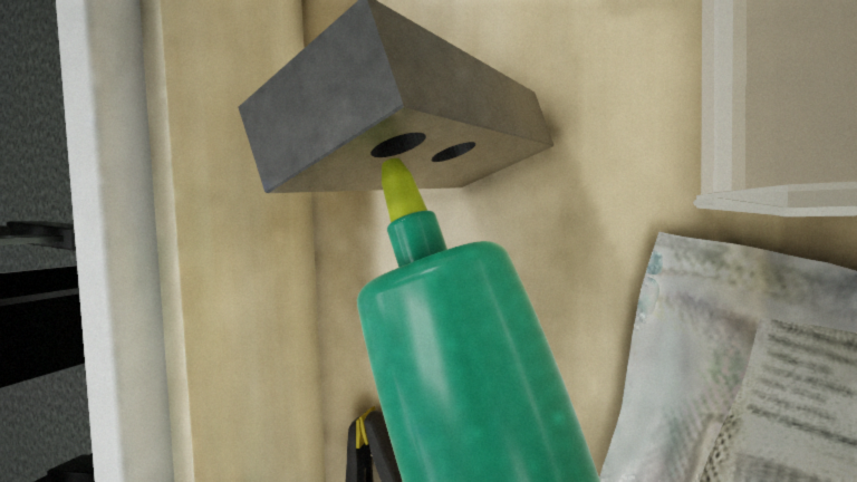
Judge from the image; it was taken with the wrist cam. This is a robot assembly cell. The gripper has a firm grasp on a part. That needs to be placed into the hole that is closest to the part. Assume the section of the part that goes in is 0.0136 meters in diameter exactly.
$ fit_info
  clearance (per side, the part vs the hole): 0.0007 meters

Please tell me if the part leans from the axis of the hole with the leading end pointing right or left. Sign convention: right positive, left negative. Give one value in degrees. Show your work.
Leading end at (390, 161)
50 mm back along its center line: (450, 341)
If it were straight, that would be at (450, 339)
The difference has a component of 0.3 px left
At about 3.87 px/mm, that's 0.3 / 3.87 = 0.1 mm
Its back end leans asin(0.1 / 50) = 0° that way
Answer: 0
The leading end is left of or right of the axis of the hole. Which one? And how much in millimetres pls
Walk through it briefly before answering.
Leading end at (390, 161), hole at (398, 145)
Gap along the axis ≈ 2.0 mm
Pushed straight in, it lands at (388, 154)
Its miss has a component of 12.4 px left
Scale that way ≈ 3.78 px/mm
Offset = 12.4 / 3.78 = 3.3 mm
Answer: 3.3 mm left
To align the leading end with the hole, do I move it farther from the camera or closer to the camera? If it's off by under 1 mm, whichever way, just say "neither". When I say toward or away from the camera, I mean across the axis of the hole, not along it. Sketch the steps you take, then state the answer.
Leading end at (390, 161), hole at (398, 145)
Gap along the axis ≈ 2.0 mm
Pushed straight in, it lands at (388, 154)
Its miss has a component of 5.6 px farther from the camera
Scale that way ≈ 1.13 px/mm
Offset = 5.6 / 1.13 = 5.0 mm
Answer: closer
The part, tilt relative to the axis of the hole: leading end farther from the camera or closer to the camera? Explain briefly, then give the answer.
Leading end at (390, 161)
50 mm back along its center line: (450, 341)
If it were straight, that would be at (450, 339)
The difference has a component of 2.4 px closer to the camera
At about 0.7 px/mm, that's 2.4 / 0.7 = 3.4 mm
Its back end leans asin(3.4 / 50) = 4° that way, so its leading end points farther from the camera
Answer: farther
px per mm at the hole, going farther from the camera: 1.2
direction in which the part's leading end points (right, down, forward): [-0.32, -0.94, 0.14]
